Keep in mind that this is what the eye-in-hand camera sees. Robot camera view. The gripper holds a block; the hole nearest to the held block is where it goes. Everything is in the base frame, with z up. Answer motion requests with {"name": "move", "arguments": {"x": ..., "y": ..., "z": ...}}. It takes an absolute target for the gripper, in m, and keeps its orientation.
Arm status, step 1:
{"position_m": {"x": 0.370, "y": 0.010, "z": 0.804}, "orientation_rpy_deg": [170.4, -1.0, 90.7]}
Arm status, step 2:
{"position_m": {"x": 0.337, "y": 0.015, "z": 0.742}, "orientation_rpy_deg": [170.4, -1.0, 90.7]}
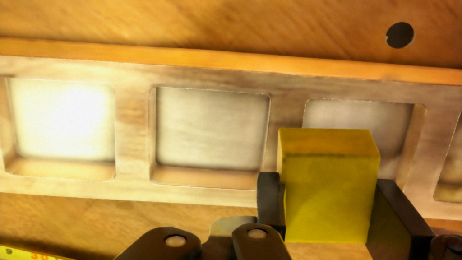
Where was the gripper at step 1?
{"x": 0.370, "y": 0.010, "z": 0.804}
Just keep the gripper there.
{"name": "move", "arguments": {"x": 0.337, "y": 0.015, "z": 0.742}}
